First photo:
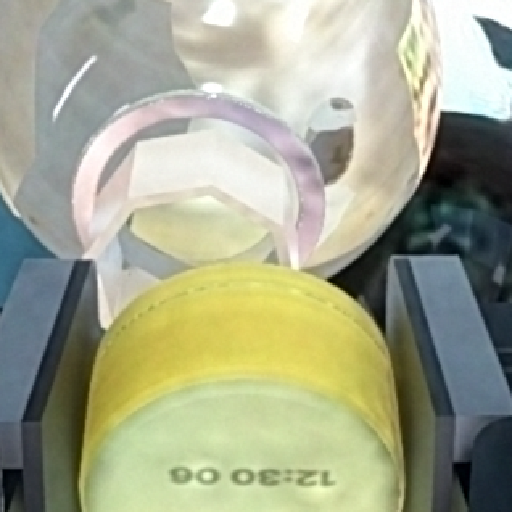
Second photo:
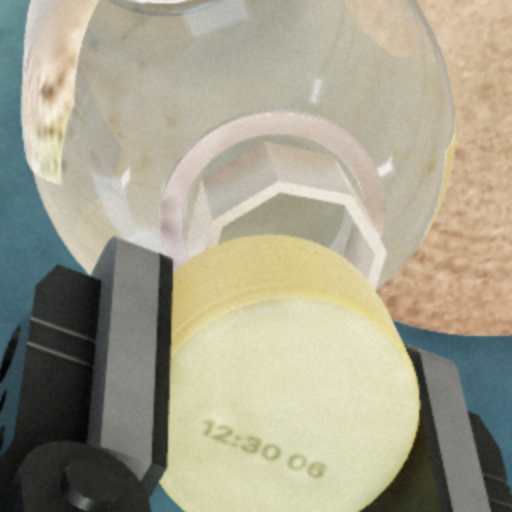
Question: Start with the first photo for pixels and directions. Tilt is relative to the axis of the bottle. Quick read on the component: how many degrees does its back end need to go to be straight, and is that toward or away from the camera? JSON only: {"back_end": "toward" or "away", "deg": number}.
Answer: {"back_end": "toward", "deg": 2}
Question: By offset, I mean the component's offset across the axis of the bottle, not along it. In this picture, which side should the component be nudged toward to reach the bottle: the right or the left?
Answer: It should be nudged toward the left.
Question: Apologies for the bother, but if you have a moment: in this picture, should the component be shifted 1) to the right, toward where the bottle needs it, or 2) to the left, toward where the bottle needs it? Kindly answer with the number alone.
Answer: 2
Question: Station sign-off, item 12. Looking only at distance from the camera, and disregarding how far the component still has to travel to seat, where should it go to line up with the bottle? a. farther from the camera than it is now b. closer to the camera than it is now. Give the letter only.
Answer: a
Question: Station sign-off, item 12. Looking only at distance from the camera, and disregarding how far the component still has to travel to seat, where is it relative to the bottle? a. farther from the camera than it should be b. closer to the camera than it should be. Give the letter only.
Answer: b
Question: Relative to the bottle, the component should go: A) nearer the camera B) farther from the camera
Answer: B
